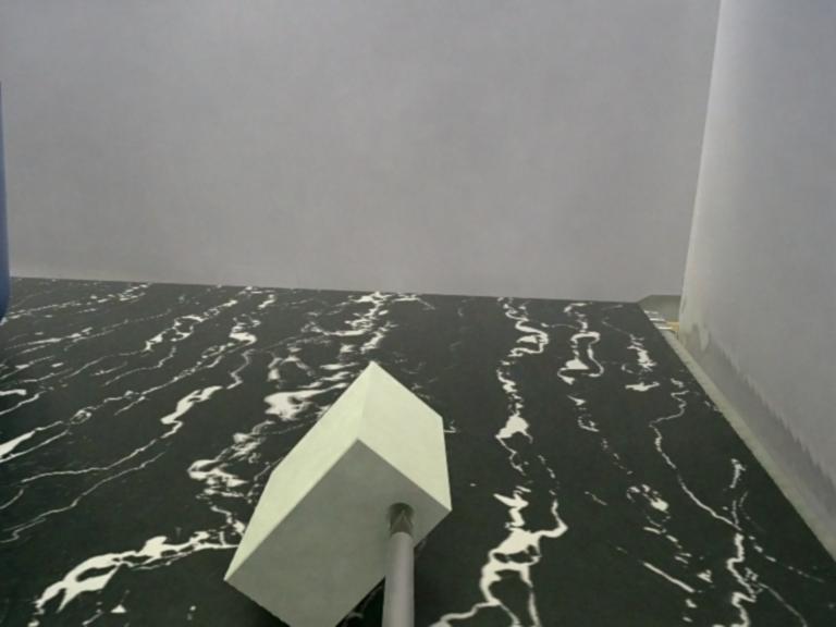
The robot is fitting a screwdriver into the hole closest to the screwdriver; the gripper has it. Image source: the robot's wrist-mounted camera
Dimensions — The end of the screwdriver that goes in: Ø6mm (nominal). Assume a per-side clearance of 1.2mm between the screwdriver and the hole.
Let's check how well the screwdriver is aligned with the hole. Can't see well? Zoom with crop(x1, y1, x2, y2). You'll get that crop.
crop(360, 450, 490, 580)
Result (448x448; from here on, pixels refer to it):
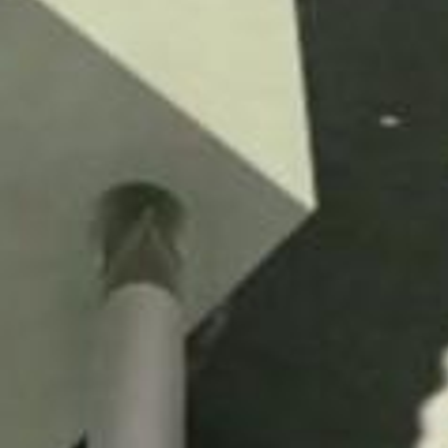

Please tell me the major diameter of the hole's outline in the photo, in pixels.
109 px

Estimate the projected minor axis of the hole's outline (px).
95 px

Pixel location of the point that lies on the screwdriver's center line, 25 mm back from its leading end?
[138, 393]

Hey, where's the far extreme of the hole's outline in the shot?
[135, 277]

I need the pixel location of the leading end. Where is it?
[144, 217]

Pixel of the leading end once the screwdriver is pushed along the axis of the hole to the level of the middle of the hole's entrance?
[144, 203]

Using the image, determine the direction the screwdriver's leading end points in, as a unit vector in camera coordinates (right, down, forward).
[-0.01, -0.13, 0.99]

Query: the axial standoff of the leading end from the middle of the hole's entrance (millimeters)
2 mm

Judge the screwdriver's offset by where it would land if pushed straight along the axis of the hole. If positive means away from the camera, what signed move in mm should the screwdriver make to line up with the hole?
+2 mm

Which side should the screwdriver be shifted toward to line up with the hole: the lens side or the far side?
the far side

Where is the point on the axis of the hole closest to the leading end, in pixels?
[136, 243]

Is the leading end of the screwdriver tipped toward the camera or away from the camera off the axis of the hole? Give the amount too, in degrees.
Away, 6.9 degrees

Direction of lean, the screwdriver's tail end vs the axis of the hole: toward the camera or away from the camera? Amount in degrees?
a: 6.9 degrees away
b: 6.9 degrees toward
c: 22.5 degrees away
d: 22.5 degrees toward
b

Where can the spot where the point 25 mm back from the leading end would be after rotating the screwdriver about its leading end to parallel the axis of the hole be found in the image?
[136, 435]
